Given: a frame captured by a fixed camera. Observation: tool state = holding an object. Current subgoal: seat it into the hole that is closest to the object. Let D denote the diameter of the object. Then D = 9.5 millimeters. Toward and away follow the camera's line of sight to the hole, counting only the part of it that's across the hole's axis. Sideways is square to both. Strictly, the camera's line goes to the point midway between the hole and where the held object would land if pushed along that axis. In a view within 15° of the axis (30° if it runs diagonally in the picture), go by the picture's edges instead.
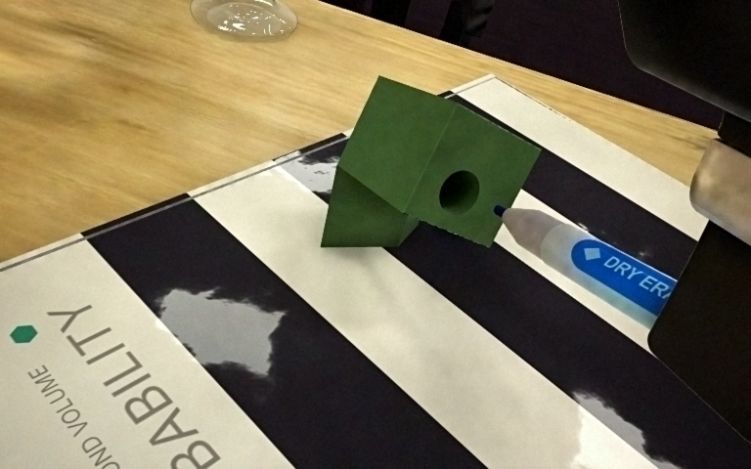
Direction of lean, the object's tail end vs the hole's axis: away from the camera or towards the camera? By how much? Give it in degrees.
away, 1°
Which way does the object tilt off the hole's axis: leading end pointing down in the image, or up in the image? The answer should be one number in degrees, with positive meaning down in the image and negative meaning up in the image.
0
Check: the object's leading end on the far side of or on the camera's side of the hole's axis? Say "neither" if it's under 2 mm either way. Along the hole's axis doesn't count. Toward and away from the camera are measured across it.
far side
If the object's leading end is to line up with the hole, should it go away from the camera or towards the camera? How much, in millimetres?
towards, 8.4 mm
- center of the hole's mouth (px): x=459, y=193
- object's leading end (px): x=496, y=208
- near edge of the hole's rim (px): x=443, y=183
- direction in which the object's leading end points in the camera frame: [-0.42, -0.37, 0.83]
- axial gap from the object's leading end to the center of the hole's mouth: 4.1 mm
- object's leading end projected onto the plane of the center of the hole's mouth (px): x=486, y=203
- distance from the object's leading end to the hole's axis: 8.5 mm
